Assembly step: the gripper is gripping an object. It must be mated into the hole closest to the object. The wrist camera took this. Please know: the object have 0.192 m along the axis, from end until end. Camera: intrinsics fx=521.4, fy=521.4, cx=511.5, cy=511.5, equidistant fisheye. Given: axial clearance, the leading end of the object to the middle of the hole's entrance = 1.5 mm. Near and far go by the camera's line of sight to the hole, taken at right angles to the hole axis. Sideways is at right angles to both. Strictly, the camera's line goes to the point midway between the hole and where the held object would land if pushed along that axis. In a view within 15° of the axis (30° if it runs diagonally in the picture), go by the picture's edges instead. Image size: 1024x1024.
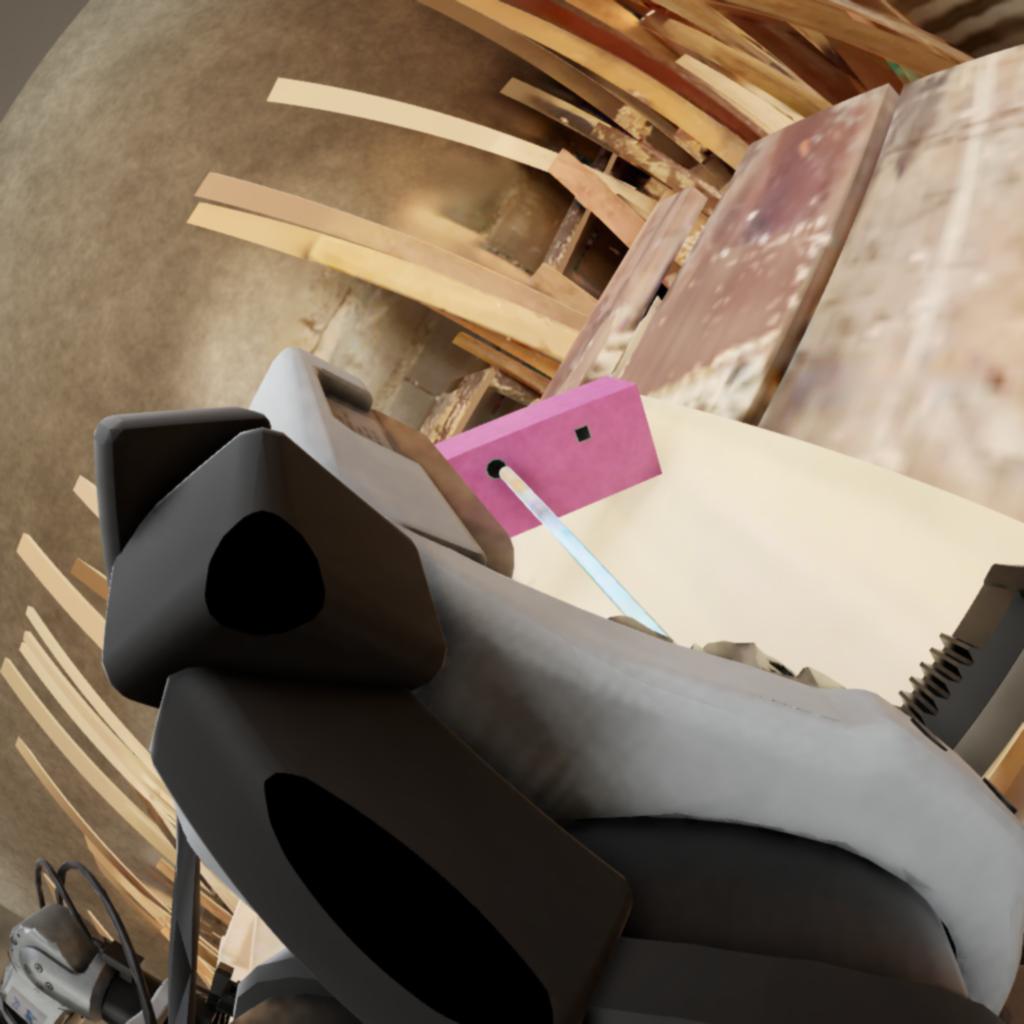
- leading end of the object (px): (504, 471)
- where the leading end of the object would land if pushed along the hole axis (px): (503, 470)
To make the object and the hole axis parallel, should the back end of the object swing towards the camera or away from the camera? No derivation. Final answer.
towards
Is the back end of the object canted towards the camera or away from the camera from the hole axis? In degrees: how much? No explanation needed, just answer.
away, 11.4°
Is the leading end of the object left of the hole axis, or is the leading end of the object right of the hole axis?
right
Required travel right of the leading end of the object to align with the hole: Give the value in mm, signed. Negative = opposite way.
-2.6
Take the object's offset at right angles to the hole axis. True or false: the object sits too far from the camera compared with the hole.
True
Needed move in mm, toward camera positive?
2.6 mm
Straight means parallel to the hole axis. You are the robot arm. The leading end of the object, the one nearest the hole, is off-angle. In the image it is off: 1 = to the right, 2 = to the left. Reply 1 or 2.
2
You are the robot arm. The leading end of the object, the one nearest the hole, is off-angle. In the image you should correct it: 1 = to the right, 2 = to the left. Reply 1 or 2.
1
